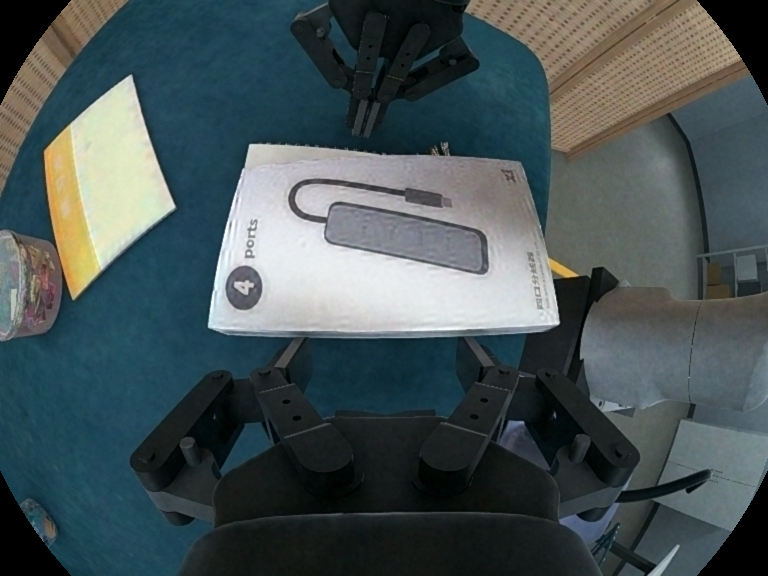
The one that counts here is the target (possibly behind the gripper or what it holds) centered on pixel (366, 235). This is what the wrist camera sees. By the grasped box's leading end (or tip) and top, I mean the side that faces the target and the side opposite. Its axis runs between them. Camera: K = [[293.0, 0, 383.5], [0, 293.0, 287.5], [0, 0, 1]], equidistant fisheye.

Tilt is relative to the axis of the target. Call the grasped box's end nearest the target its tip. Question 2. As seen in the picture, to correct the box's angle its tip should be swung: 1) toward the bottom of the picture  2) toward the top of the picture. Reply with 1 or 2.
2
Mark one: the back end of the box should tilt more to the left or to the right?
right
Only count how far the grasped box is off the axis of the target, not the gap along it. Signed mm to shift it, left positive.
1.7 mm
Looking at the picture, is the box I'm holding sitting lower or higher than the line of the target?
lower
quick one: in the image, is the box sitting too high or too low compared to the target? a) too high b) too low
b
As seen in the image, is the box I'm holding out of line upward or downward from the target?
downward
